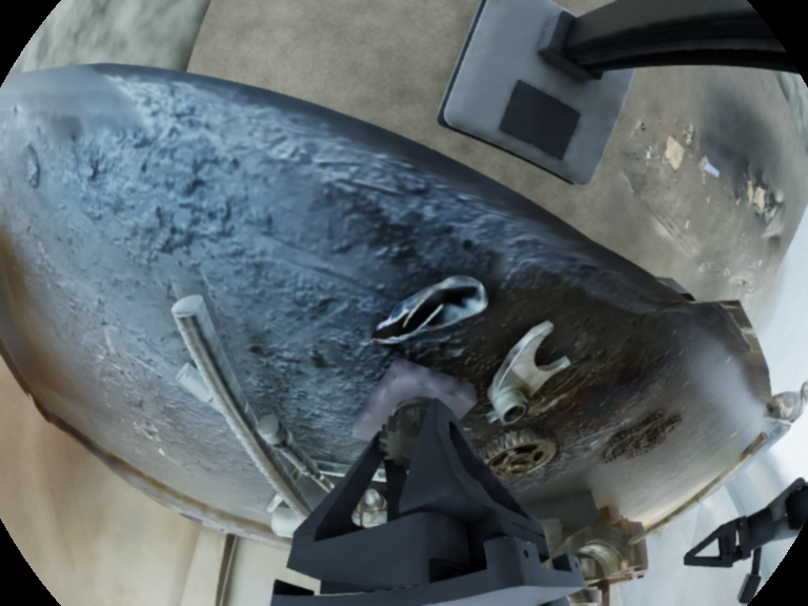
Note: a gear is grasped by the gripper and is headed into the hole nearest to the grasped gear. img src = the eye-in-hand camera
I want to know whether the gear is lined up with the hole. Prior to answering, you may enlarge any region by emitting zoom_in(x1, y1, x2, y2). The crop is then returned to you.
zoom_in(350, 360, 460, 470)
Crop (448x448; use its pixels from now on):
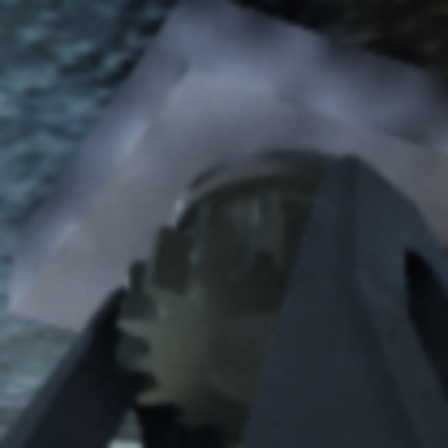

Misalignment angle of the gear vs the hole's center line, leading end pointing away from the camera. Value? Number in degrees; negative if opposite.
11

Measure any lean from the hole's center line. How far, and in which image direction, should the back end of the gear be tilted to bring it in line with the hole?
4° to the right

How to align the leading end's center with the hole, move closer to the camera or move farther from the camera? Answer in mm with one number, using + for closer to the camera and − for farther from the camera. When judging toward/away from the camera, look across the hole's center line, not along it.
-6.8

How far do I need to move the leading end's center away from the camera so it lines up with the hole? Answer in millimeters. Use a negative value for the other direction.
6.8
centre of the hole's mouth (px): x=283, y=217
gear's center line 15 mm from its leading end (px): x=277, y=323
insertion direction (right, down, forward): [0.00, -0.54, 0.84]
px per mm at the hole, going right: 7.0

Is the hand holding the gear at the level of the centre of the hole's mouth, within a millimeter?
no
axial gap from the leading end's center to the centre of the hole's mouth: 9.9 mm
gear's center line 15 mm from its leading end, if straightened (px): x=286, y=336
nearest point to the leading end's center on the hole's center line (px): x=286, y=272
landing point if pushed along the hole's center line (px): x=279, y=188
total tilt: 12°
